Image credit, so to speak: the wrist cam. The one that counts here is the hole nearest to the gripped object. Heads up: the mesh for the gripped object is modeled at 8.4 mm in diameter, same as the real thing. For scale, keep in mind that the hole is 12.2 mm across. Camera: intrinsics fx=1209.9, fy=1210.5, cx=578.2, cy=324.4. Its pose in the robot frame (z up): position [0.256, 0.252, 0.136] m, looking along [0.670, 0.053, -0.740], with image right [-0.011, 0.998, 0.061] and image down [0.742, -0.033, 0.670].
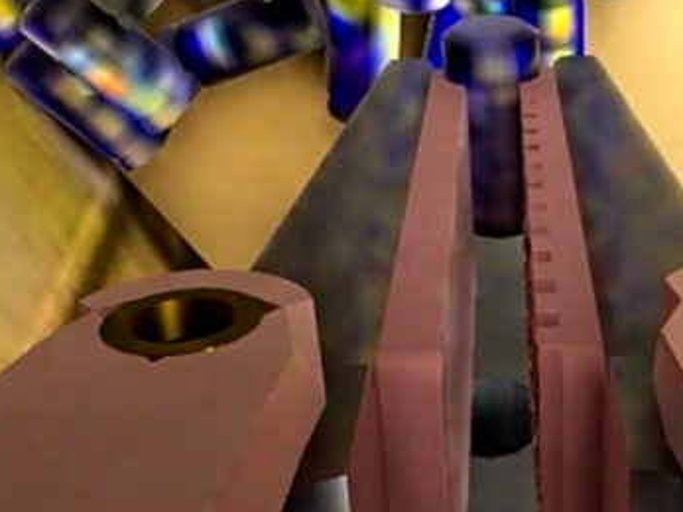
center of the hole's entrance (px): (489, 416)
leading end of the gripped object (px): (499, 222)
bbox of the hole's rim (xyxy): [434, 377, 545, 457]
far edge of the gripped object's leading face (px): (498, 201)
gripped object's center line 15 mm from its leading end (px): (491, 65)
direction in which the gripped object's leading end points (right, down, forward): [0.01, 0.85, 0.53]
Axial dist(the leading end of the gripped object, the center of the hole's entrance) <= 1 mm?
no
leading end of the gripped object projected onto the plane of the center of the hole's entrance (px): (508, 425)
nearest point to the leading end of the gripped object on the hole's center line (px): (478, 212)
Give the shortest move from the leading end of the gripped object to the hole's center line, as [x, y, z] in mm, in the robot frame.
[0.0, -2.0, -1.5]
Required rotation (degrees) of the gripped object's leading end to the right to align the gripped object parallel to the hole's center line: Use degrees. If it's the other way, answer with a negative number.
-1
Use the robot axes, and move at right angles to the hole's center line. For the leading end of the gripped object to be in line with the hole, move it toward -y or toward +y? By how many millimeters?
-y, 2.0 mm
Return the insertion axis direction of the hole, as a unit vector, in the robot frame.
[1.00, 0.00, 0.00]
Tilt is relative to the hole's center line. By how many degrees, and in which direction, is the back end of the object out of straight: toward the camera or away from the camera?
10°, away from the camera
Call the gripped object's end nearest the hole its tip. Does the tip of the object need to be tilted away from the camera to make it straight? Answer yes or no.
yes
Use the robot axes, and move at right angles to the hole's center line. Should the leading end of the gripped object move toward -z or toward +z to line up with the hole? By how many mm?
-z, 1.5 mm
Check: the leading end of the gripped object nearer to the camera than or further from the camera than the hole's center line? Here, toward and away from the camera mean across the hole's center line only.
nearer
